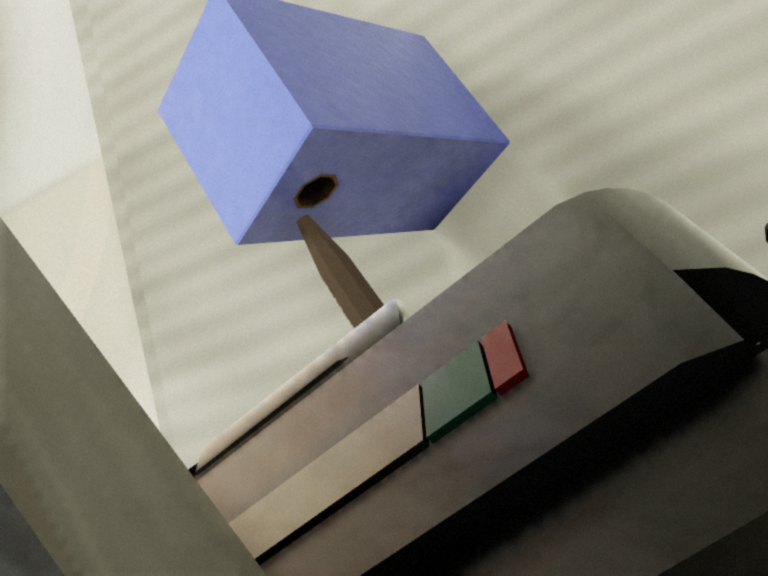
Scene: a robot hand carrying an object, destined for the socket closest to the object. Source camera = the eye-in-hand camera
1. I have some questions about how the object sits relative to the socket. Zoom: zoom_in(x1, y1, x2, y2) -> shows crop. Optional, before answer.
zoom_in(140, 90, 360, 310)
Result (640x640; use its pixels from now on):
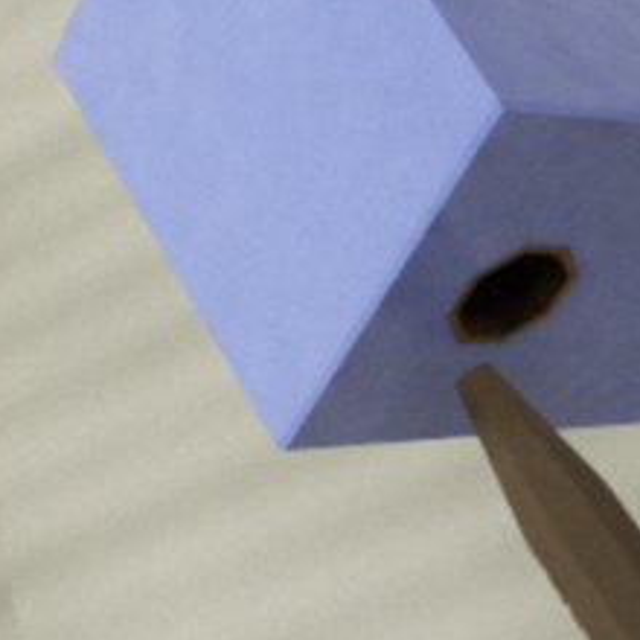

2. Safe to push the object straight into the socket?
Not yet. Swing the object's rear end 7° nearer to the camera, pivoting on its leading end. Shift the object 5.3 mm to the right. Then push it straight in.
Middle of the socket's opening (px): (513, 295)
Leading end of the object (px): (470, 373)
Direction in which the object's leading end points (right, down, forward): [-0.55, -0.80, 0.24]
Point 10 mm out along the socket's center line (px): (586, 406)
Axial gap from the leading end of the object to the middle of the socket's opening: 3.0 mm
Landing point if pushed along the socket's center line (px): (450, 340)
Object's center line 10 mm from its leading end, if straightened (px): (542, 486)
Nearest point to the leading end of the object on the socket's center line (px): (534, 327)
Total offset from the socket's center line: 5.3 mm
